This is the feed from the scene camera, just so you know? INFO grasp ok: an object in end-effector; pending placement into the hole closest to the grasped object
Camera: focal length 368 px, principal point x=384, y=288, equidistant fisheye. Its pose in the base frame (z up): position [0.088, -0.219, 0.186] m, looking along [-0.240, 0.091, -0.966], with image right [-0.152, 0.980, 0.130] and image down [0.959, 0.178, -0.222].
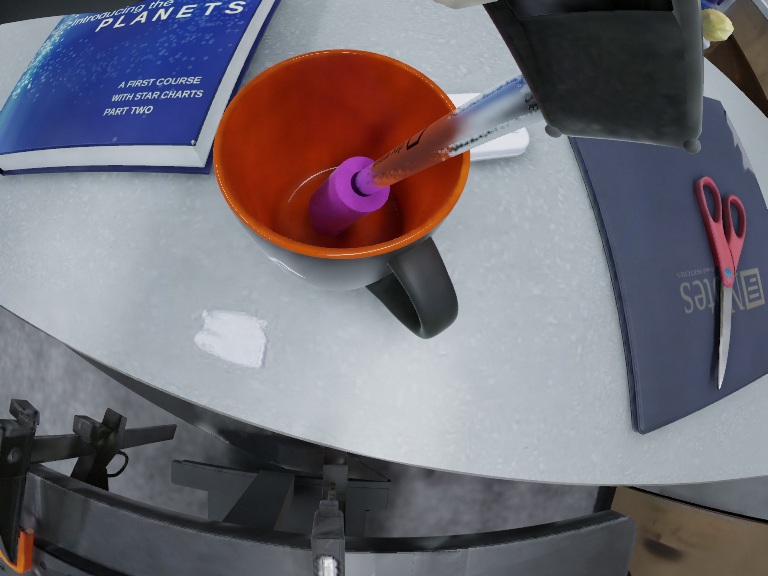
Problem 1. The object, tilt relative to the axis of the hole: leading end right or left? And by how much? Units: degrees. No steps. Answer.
Right, 3 degrees
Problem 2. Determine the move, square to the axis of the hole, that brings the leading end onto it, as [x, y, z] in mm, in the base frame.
[0.1, -0.6, 0.2]
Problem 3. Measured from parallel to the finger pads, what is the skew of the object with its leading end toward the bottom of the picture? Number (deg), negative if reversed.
+1
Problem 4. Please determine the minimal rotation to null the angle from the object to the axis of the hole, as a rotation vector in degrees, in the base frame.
[-2, -6, 2]
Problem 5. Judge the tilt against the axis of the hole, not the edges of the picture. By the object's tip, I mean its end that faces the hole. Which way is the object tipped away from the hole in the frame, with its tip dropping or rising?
rising
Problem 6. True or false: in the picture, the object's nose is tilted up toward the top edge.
True
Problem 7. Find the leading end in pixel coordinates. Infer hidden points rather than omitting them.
x=366, y=182
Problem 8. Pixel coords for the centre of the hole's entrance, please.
x=363, y=183
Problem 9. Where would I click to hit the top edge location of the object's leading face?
x=367, y=170
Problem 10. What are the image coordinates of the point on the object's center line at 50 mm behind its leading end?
x=428, y=147
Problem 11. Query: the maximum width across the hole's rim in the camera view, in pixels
27 px
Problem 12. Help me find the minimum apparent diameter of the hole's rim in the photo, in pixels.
24 px
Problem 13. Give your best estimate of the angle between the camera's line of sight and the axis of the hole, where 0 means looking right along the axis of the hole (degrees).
28 degrees
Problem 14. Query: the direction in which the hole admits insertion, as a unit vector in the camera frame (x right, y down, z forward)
[-0.42, 0.03, 0.90]
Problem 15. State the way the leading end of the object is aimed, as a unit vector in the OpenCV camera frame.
[-0.37, -0.07, 0.93]
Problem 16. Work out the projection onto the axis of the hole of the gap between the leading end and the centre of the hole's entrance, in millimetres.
2.0 mm
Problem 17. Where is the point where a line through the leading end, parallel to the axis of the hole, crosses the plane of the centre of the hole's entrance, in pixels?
x=364, y=184
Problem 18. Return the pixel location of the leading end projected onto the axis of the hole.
x=365, y=182
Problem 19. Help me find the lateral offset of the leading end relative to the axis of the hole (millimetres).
0.6 mm
